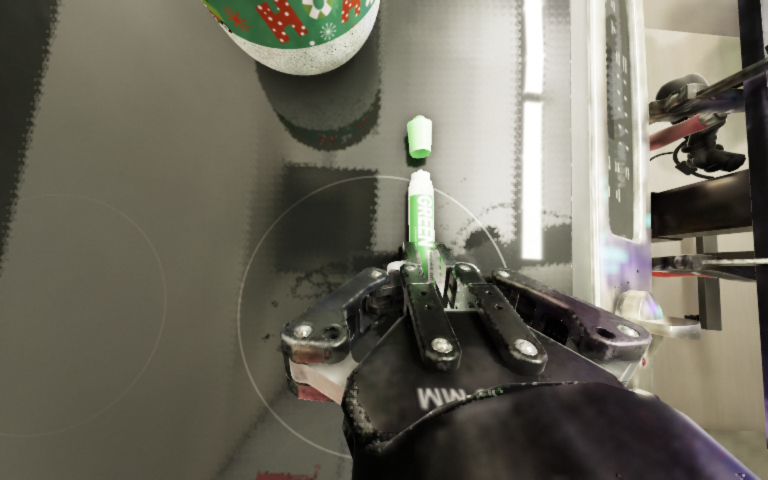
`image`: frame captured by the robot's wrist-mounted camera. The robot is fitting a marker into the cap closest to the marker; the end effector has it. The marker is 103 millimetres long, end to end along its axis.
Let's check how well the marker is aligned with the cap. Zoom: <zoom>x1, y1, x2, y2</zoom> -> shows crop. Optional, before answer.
<zoom>360, 110, 490, 240</zoom>
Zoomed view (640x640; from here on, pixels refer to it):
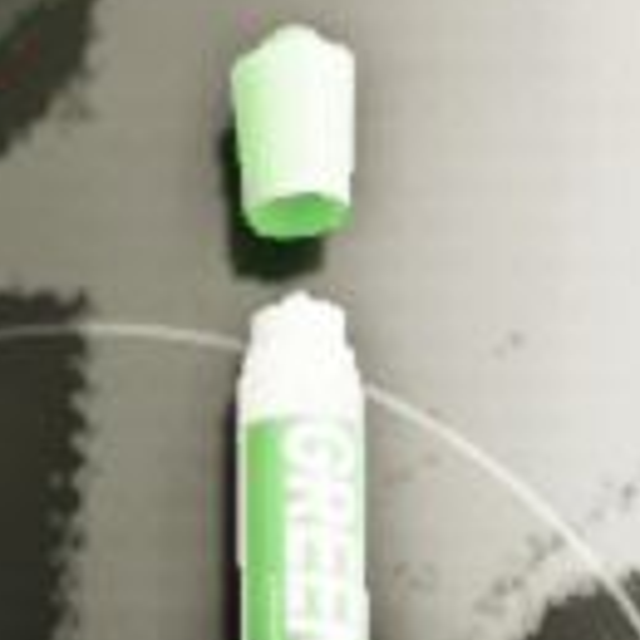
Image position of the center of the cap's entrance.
(297, 215)
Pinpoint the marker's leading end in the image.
(297, 294)
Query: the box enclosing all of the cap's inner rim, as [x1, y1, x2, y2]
[250, 193, 344, 235]
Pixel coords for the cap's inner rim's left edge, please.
(249, 219)
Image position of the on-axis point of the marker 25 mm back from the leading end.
(300, 456)
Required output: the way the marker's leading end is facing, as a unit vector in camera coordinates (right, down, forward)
[0.00, -0.99, 0.11]
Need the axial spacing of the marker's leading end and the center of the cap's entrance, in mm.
13 mm
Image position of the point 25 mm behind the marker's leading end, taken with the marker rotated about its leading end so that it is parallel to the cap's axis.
(303, 457)
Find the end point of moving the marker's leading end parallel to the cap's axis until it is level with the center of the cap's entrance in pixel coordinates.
(294, 209)
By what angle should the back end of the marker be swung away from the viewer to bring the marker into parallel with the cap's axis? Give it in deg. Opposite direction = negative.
1
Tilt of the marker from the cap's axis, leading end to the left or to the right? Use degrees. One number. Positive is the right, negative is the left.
1
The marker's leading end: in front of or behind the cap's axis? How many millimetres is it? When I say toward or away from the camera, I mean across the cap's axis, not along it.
In front, 2 mm
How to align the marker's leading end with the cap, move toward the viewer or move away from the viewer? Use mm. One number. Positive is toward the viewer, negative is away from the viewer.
-2
